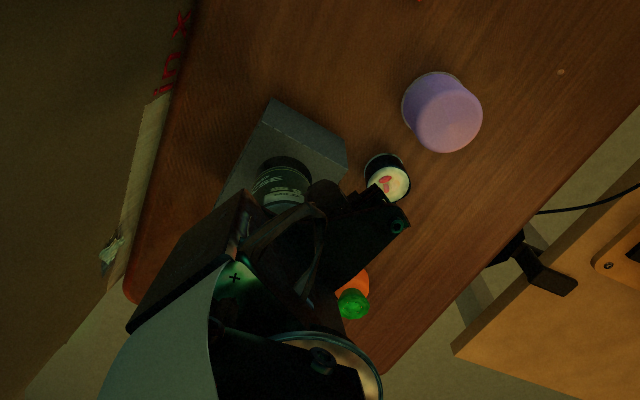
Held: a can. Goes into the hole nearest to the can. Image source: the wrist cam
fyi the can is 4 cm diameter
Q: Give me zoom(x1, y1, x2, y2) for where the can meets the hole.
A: zoom(220, 140, 340, 260)
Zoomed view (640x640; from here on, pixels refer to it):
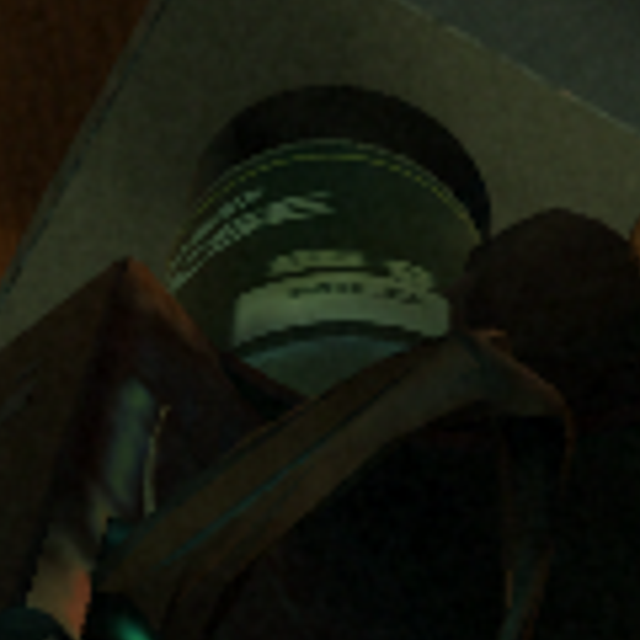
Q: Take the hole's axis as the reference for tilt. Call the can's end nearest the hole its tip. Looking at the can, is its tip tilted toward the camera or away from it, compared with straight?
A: away
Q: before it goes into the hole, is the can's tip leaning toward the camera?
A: no
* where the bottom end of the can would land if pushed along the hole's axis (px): (345, 211)
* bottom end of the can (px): (329, 298)
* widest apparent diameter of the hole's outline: 307 px
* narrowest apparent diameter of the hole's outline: 266 px
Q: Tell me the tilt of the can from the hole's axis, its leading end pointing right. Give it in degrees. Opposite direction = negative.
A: -4.0
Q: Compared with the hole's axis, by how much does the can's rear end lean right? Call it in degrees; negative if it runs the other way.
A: 4.0
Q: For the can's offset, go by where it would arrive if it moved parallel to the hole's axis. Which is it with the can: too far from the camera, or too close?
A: Too close to the camera, 2.1 mm.
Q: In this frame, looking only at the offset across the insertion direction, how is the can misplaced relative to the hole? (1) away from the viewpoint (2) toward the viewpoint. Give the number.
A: 2
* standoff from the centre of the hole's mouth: 22.6 mm
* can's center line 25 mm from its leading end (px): (333, 366)
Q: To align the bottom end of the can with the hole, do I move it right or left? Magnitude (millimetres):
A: left, 0.4 mm
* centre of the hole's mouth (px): (339, 225)
